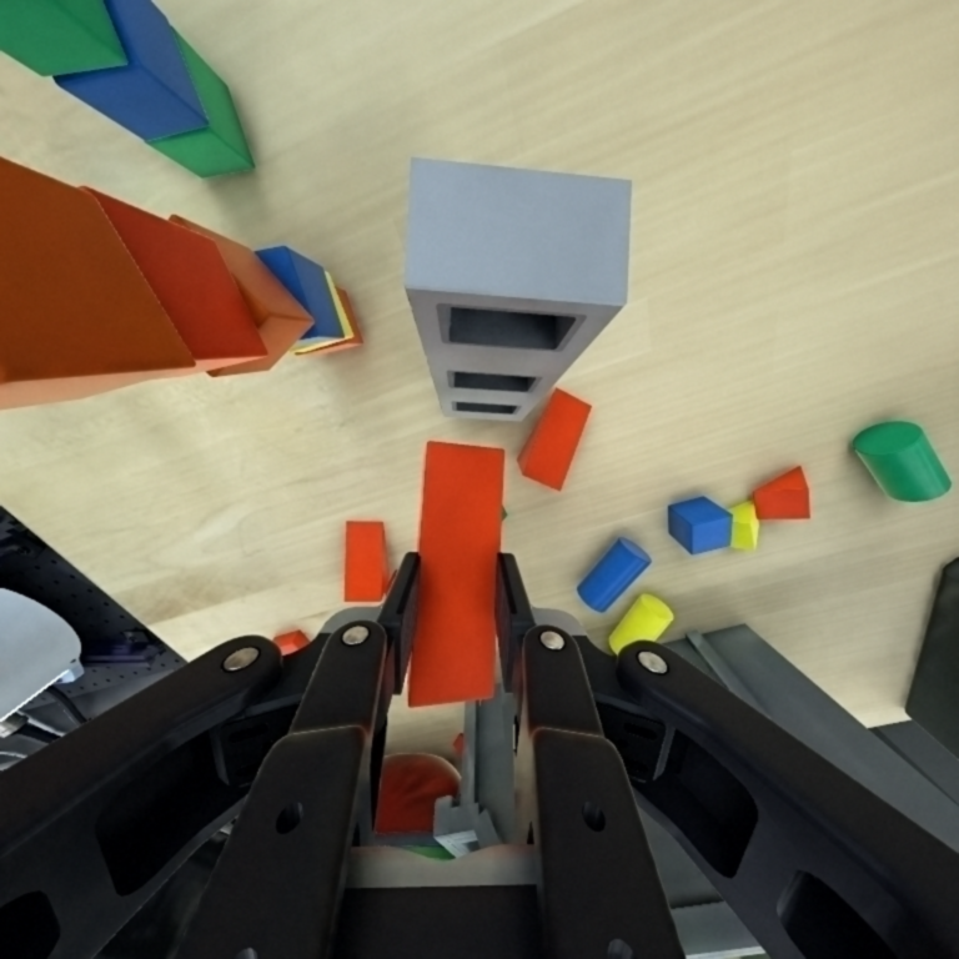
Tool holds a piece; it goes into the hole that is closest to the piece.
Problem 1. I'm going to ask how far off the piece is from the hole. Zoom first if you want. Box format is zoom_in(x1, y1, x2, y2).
zoom_in(130, 170, 670, 710)
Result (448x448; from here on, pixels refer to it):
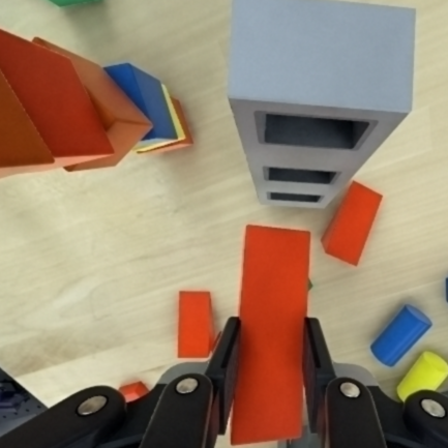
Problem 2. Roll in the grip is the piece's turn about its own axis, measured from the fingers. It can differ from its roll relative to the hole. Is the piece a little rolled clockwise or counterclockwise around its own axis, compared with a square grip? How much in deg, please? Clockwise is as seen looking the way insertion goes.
Clockwise, 12 deg
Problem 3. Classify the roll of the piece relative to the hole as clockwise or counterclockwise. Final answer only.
Clockwise
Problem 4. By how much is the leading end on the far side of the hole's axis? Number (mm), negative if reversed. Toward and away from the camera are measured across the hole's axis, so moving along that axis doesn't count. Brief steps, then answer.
Leading end at (276, 230), hole at (300, 176)
Gap along the axis ≈ 27.2 mm
Pushed straight in, it lands at (279, 173)
Its miss has a component of 2.2 px toward the camera
Scale that way ≈ 0.75 px/mm
Offset = 2.2 / 0.75 = 2.9 mm
=> -2.9
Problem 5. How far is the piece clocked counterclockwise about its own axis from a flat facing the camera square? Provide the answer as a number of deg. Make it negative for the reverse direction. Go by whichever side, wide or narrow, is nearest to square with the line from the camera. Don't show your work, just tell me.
-11
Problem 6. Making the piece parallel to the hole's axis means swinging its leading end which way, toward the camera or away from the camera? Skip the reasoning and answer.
Toward
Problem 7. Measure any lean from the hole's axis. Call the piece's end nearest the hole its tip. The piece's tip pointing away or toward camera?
away
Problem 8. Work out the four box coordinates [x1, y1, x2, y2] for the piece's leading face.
[243, 223, 311, 236]
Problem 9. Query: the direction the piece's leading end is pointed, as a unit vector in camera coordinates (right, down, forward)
[0.05, -0.99, 0.10]
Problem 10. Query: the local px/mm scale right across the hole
2.1
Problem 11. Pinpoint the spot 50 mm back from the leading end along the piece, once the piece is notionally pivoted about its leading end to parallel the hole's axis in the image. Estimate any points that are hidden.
(271, 337)
